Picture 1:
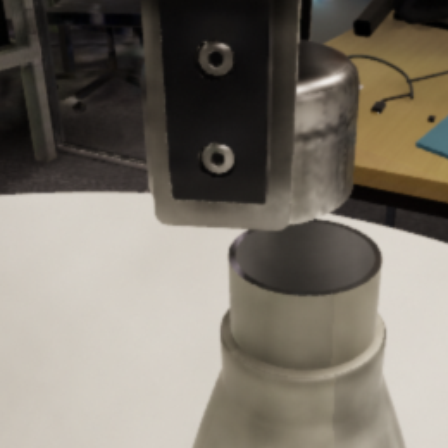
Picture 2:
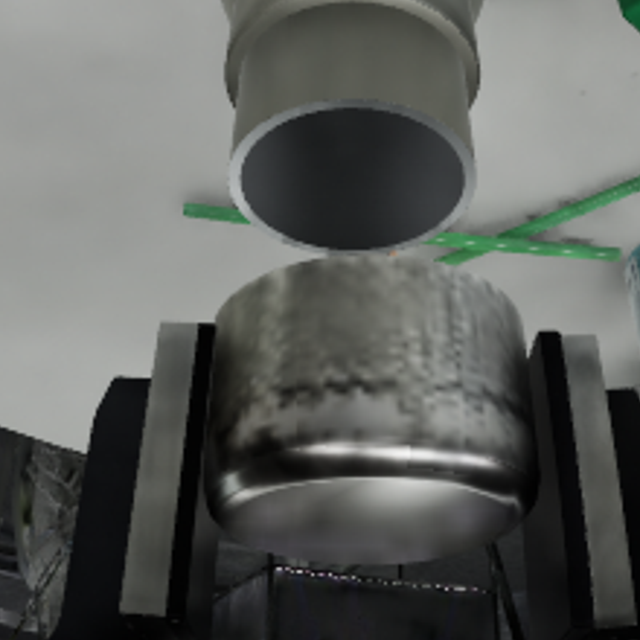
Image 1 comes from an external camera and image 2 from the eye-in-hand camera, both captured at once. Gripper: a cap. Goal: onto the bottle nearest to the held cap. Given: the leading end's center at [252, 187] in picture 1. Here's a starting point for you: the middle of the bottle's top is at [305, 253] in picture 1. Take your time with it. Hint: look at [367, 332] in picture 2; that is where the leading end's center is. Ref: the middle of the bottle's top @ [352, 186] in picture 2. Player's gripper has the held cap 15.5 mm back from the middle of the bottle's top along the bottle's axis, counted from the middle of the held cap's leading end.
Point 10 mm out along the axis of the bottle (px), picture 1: [306, 210]
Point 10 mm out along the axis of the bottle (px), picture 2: [352, 249]
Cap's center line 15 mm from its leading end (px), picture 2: [368, 438]
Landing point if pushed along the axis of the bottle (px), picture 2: [366, 235]
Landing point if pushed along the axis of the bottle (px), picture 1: [252, 255]

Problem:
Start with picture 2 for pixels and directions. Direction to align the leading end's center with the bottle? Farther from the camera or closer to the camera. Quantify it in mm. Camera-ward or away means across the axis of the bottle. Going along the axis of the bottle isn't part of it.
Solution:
10.8 mm closer

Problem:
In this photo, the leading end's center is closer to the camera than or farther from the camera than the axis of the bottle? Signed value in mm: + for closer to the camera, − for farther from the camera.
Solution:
-10.8

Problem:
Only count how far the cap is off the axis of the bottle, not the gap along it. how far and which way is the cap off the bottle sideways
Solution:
1.8 mm right

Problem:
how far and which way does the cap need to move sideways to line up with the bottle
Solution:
1.8 mm left
